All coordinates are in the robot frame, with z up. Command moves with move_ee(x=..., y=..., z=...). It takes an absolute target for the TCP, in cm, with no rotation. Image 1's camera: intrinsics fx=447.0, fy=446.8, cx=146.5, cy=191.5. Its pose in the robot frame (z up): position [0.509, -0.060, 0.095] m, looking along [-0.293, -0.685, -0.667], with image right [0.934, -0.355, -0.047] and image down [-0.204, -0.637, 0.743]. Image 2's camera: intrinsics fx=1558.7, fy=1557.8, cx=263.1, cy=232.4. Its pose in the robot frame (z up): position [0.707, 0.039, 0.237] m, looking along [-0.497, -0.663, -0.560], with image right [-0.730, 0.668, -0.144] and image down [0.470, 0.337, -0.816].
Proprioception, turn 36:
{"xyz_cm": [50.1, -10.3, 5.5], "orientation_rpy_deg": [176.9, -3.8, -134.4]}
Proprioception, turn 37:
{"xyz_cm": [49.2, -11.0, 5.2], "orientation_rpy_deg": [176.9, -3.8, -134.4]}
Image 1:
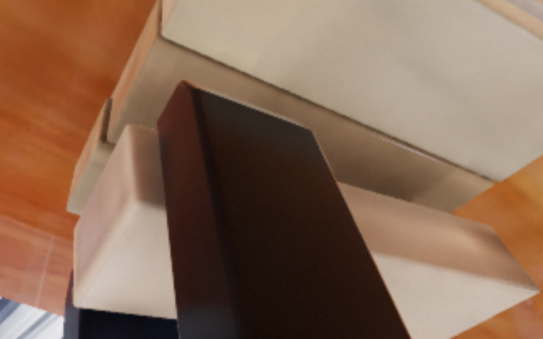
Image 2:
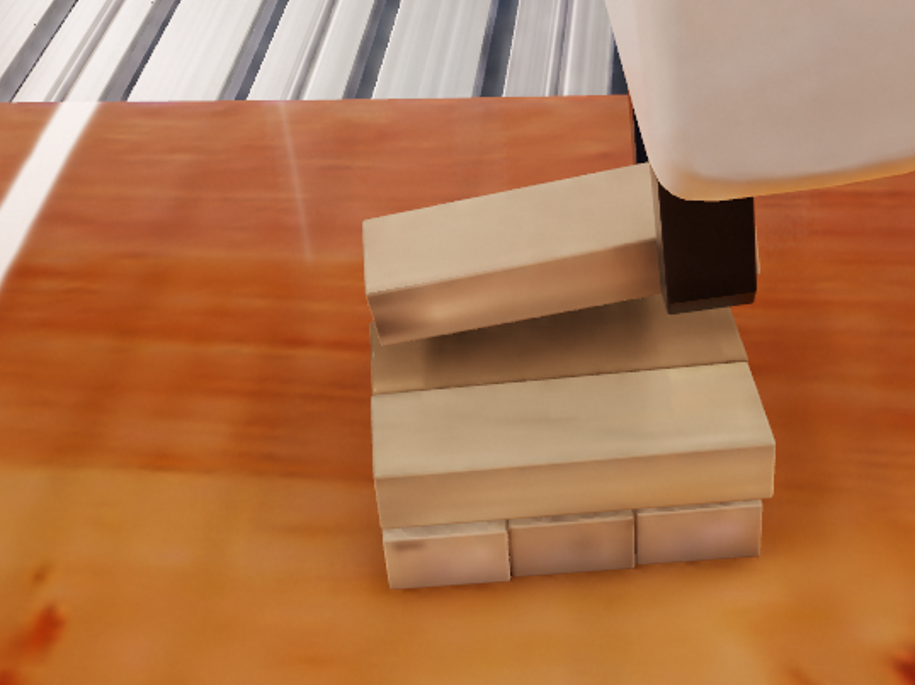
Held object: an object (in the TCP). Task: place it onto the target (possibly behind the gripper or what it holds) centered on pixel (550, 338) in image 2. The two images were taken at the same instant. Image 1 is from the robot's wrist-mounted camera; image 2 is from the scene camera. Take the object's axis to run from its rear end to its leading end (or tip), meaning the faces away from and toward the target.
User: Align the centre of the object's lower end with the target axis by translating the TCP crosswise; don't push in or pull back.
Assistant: move_ee(x=49.6, y=-11.0, z=5.2)
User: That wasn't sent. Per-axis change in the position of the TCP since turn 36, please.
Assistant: [-0.9, -0.7, -0.3]
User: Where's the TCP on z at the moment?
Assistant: 5.2 cm
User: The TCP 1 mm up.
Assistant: move_ee(x=49.2, y=-11.0, z=5.3)
